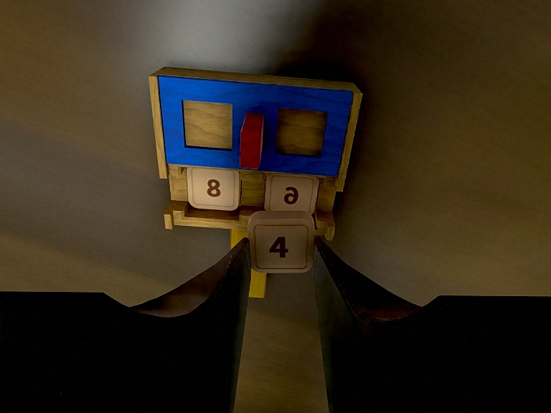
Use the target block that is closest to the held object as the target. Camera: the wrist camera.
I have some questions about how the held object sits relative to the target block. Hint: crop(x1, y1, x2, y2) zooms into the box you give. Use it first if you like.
crop(200, 130, 360, 290)
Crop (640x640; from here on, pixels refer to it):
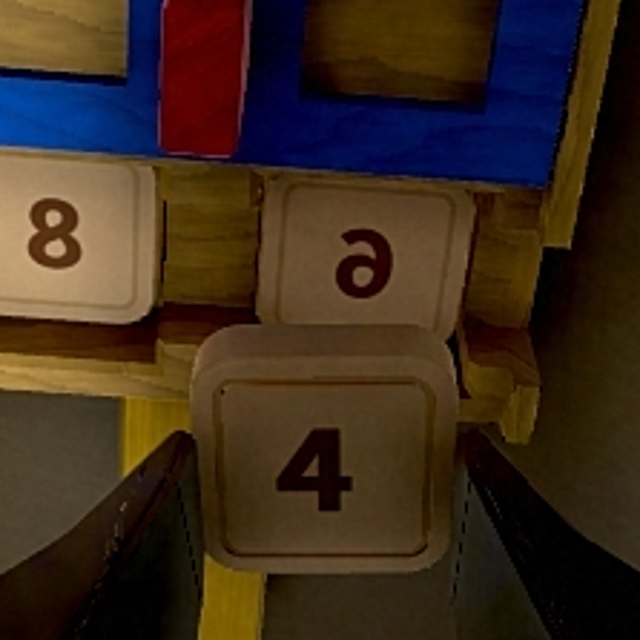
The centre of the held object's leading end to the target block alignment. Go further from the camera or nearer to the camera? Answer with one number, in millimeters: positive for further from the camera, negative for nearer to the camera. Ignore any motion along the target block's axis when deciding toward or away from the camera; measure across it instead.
-0.1
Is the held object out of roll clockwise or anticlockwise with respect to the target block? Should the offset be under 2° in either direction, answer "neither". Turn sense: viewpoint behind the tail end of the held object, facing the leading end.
anticlockwise
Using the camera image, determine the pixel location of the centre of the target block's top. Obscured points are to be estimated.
(363, 263)
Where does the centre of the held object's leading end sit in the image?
(324, 432)
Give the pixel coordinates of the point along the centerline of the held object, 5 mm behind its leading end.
(324, 457)
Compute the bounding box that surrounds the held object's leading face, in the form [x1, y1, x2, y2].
[192, 321, 455, 534]
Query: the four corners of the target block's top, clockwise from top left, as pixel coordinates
(264, 160), (482, 176), (453, 357), (252, 343)
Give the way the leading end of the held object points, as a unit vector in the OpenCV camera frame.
[0.02, -0.47, 0.89]
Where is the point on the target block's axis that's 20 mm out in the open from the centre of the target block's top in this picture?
(366, 344)
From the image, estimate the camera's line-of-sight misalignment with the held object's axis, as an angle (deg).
33.0°
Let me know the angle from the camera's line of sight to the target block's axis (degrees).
29.8°
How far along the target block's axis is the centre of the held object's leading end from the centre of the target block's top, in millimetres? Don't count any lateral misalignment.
37.5 mm
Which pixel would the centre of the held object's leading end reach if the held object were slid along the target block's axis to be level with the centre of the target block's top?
(324, 264)
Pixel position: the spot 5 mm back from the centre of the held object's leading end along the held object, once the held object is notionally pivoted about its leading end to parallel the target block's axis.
(324, 460)
